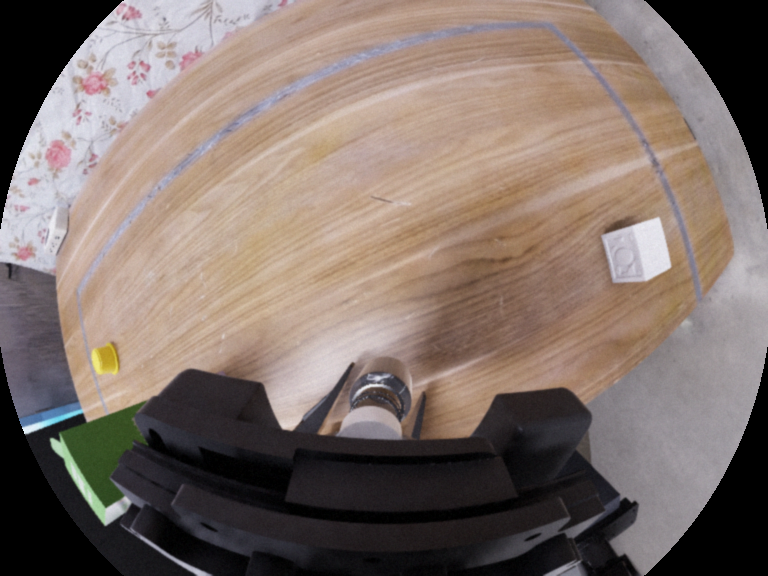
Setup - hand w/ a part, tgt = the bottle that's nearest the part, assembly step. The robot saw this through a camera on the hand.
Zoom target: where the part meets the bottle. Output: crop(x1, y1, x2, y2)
crop(310, 380, 430, 500)
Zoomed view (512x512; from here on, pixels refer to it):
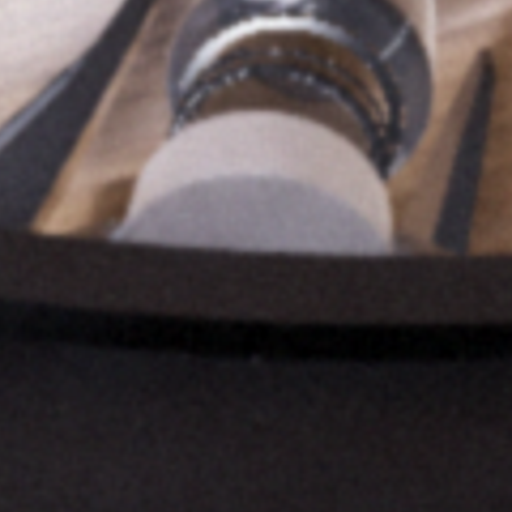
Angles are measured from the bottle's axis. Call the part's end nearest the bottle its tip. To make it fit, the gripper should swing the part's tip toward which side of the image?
Right
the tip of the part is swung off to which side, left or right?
left
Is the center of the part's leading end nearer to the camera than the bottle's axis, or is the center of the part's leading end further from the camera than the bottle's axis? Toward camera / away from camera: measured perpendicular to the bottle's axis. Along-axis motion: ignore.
Further
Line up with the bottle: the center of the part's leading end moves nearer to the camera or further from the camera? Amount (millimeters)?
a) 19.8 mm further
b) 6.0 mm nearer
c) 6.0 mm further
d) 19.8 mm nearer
b
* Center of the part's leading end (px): [260, 222]
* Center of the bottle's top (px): [274, 165]
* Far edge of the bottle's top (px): [247, 253]
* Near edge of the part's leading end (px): [293, 114]
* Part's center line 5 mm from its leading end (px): [258, 240]
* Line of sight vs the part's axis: 31 deg
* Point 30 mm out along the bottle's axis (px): [242, 269]
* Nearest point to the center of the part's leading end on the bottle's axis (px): [267, 188]
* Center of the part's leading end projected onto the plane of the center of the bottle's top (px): [267, 199]
